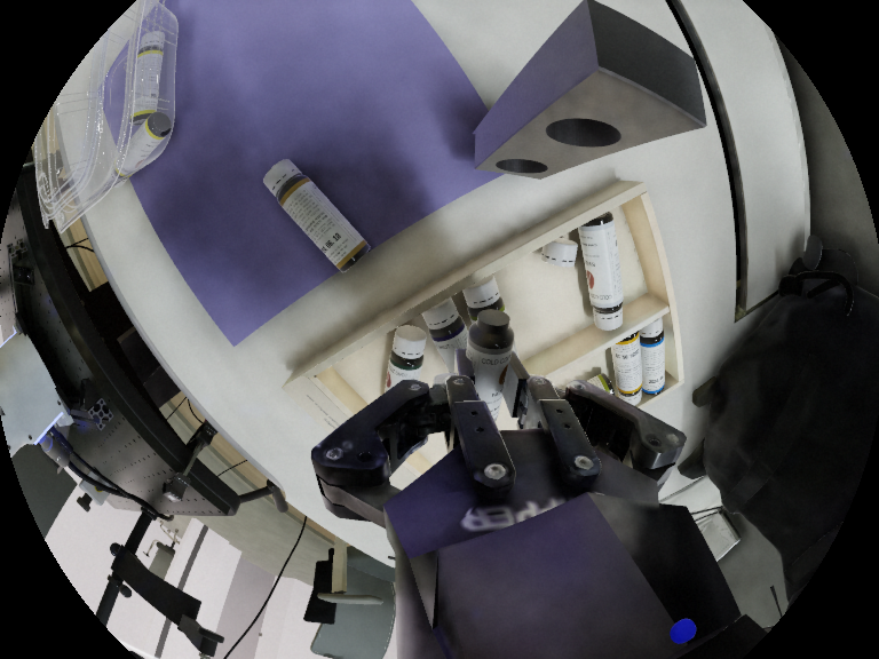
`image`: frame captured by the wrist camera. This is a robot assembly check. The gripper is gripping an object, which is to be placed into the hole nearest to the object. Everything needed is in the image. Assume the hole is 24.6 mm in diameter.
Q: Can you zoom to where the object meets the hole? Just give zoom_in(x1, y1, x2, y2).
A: zoom_in(300, 120, 740, 560)
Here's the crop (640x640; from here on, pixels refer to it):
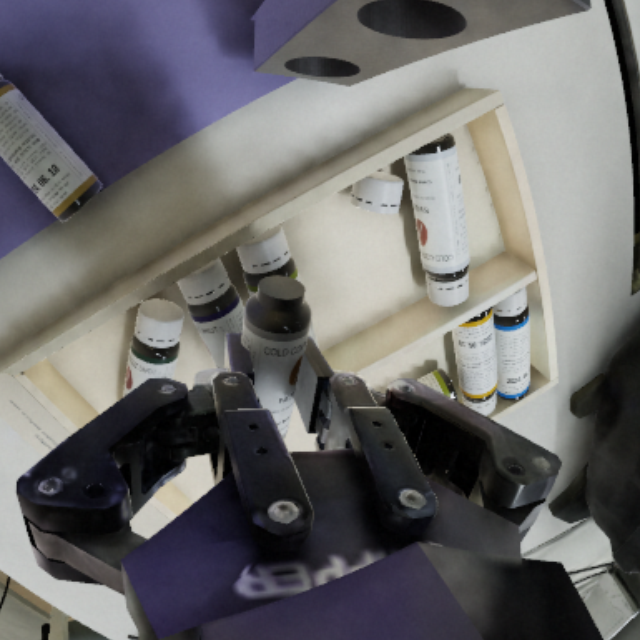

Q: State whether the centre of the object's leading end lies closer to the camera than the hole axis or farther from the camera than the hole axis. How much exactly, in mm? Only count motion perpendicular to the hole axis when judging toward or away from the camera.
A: farther, 1.3 mm

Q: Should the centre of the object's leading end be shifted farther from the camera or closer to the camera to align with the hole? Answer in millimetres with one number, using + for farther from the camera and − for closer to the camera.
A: -1.3
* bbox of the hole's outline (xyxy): [284, 56, 360, 77]
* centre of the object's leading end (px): x=281, y=286

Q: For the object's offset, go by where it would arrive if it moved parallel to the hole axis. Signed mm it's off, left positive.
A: 8.6 mm

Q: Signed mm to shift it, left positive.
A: -8.6 mm

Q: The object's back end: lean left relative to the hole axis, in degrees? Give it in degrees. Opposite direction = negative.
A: +3

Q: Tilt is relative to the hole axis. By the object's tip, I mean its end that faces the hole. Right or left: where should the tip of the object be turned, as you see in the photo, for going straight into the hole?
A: left

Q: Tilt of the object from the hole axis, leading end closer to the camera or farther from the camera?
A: closer

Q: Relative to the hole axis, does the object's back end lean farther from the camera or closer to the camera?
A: farther
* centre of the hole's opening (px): x=322, y=67
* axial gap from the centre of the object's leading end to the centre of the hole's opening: 73.4 mm
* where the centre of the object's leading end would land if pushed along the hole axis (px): x=295, y=66
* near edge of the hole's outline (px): x=323, y=57
